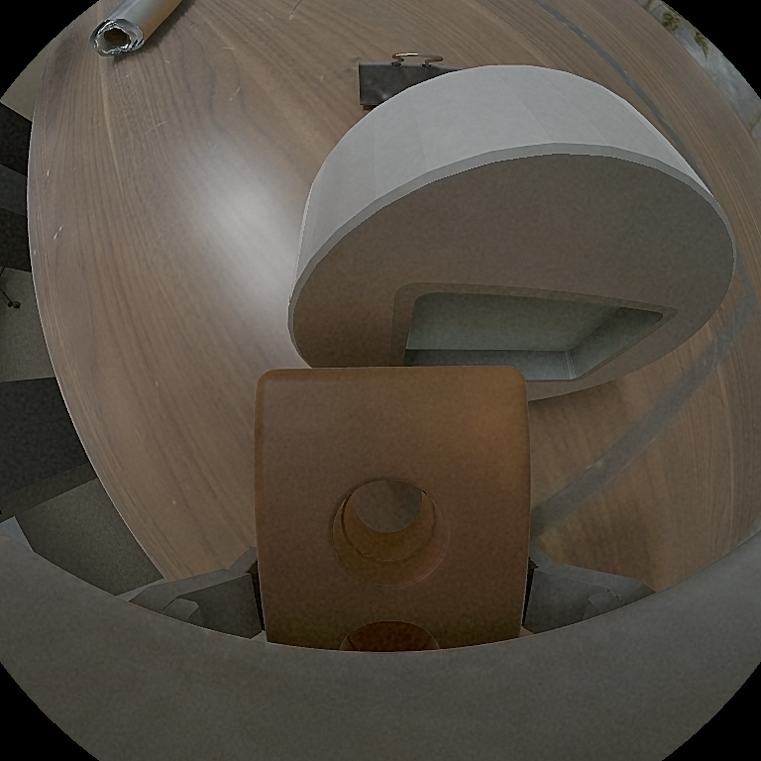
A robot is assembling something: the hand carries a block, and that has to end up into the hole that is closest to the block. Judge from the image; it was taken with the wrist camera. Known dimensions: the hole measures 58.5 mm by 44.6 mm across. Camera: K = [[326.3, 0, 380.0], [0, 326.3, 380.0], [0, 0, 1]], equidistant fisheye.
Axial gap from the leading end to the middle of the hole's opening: 5 mm
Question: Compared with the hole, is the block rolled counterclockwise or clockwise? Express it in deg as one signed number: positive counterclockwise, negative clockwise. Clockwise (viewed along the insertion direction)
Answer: 2
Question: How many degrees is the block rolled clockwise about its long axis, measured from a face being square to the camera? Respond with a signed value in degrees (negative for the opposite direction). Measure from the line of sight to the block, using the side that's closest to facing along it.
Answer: 1
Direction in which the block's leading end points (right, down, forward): [-0.01, -0.98, 0.19]
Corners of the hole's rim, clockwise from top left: (416, 291), (668, 313), (575, 379), (399, 381)
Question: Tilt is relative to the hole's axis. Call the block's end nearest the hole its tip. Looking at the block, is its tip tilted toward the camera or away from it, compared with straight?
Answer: toward
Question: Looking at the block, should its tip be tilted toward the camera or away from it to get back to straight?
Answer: away
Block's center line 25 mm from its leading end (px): (392, 487)
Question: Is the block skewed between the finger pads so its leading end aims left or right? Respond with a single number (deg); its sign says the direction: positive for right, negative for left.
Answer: 0
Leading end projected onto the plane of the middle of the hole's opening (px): (390, 364)
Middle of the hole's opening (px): (526, 349)
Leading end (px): (390, 383)
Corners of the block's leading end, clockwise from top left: (257, 366), (524, 362), (473, 393), (305, 396)
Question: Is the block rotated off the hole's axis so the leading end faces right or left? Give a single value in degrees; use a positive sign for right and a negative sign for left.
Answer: 2
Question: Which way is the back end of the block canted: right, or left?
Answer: It's canted left.
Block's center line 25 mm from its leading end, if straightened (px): (392, 488)
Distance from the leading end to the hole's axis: 34 mm
